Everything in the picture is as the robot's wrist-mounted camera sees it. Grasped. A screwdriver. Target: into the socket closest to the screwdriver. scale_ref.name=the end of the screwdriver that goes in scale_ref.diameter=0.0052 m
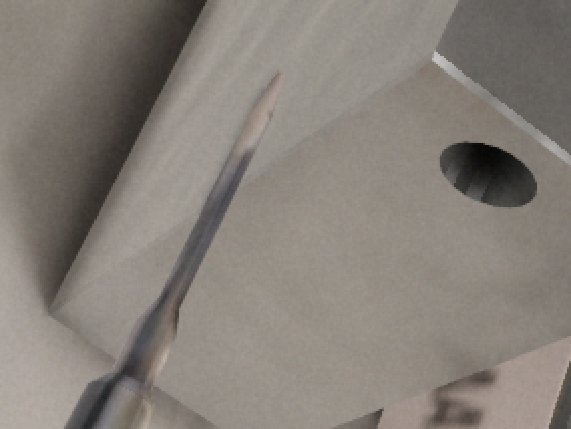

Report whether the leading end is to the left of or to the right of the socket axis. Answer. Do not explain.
Left
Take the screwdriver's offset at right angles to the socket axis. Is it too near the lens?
Yes
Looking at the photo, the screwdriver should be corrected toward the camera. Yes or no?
No
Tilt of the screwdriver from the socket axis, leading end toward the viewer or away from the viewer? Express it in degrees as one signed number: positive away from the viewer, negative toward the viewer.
0
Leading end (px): (280, 74)
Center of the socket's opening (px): (487, 175)
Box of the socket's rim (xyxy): [439, 142, 536, 207]
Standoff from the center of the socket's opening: 1.4 mm
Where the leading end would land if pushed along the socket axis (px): (289, 57)
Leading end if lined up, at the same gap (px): (480, 192)
